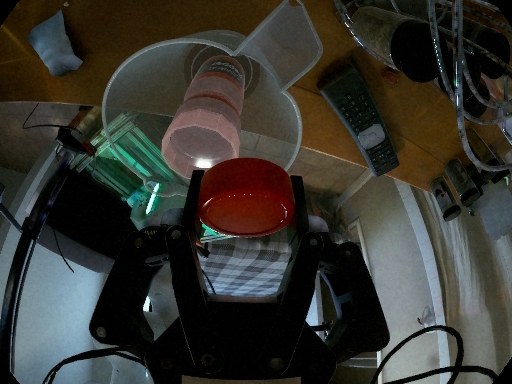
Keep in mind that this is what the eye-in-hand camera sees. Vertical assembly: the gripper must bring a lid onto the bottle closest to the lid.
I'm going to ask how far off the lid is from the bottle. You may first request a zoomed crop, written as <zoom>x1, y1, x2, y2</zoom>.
<zoom>70, 30, 370, 330</zoom>
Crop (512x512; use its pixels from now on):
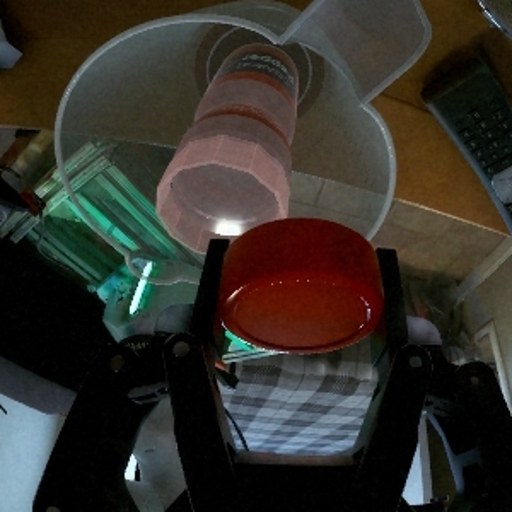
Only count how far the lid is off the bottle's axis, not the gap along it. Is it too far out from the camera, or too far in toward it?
Too far out from the camera, 7.8 mm.
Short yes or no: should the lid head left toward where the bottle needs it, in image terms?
Yes
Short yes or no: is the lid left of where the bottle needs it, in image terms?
No
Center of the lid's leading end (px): [300, 272]
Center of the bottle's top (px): [219, 216]
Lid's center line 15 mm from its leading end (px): [300, 309]
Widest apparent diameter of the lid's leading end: 156 px
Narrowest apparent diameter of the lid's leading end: 97 px
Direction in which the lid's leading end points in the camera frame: [-0.03, -0.80, 0.61]
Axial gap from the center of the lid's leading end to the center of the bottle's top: 14.2 mm
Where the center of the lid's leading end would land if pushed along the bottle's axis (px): [301, 242]
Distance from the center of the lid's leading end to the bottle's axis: 32.2 mm
